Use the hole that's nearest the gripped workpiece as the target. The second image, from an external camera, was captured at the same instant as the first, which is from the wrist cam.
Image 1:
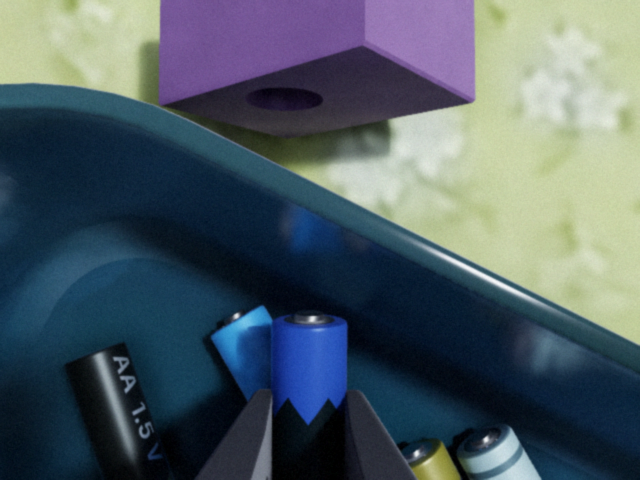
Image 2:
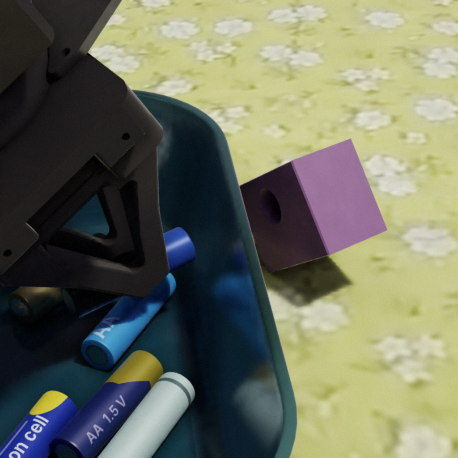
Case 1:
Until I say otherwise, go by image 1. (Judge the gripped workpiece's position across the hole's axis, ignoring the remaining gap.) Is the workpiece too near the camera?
Yes
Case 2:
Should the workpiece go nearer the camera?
No
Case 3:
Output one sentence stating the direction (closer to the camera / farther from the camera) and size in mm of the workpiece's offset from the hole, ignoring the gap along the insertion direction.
The workpiece is 2.8 mm closer to the camera.
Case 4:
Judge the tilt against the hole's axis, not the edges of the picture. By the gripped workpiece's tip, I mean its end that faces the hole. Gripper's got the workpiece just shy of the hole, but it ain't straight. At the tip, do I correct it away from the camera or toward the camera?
Away
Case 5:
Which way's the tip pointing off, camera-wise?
Toward the camera.
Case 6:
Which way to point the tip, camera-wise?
Away from the camera.
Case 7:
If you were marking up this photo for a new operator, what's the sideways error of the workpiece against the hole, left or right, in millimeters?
Right, 4.9 mm
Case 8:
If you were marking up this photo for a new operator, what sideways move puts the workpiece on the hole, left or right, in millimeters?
Left, 4.9 mm
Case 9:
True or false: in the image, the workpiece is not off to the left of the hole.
True
